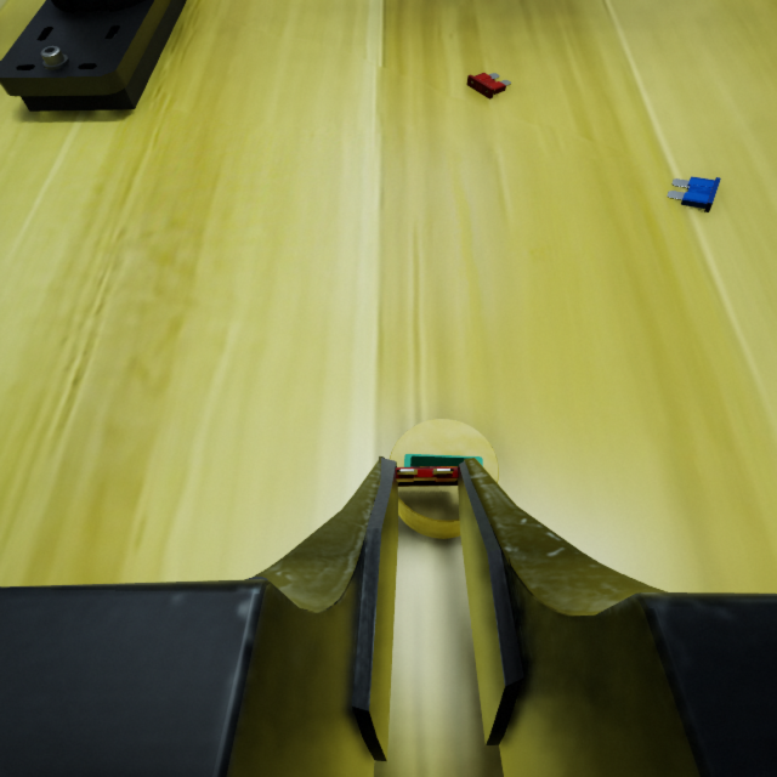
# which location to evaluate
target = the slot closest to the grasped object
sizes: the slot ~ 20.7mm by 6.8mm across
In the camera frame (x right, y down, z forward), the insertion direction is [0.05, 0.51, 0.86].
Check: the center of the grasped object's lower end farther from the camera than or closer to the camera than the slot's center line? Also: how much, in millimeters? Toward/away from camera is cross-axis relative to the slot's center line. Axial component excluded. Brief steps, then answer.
Lower end at [424, 476], slot at [443, 467]
Gap along the axis ≈ 11.7 mm
Pushed straight in, it lands at [424, 491]
Its miss has a component of 25.5 px closer to the camera
Scale that way ≈ 3.03 px/mm
Offset = 25.5 / 3.03 = 8.4 mm
Answer: closer, 8.4 mm
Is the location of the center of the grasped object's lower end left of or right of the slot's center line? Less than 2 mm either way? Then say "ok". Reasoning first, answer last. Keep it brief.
Lower end at [424, 476], slot at [443, 467]
Gap along the axis ≈ 11.7 mm
Pushed straight in, it lands at [424, 491]
Its miss has a component of 17.7 px left
Scale that way ≈ 3.23 px/mm
Offset = 17.7 / 3.23 = 5.5 mm
Answer: left
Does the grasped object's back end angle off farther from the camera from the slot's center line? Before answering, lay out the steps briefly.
Lower end at [424, 476]
10 mm back along its center line: [424, 473]
If it were straight, that would be at [424, 463]
The difference has a component of 9.7 px closer to the camera
At about 3.43 px/mm, that's 9.7 / 3.43 = 2.8 mm
Its back end leans asin(2.8 / 10) = 16° that way, so its lower end points farther from the camera
Answer: no
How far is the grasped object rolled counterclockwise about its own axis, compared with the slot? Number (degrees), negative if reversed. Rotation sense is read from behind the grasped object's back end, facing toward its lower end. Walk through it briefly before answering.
Across its lower end, its midline runs from [390, 477] to [458, 476]
Matched to the slot, that would run from [390, 475] to [458, 478]
So it's rolled about 4° counterclockwise
Answer: 4
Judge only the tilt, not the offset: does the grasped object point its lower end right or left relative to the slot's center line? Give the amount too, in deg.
left, 1°
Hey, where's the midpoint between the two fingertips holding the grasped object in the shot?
[424, 455]
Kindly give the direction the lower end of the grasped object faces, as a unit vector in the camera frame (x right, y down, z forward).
[0.05, 0.25, 0.97]
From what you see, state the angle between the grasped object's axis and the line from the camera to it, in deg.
5°
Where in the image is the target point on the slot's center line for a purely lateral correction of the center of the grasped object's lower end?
[444, 451]
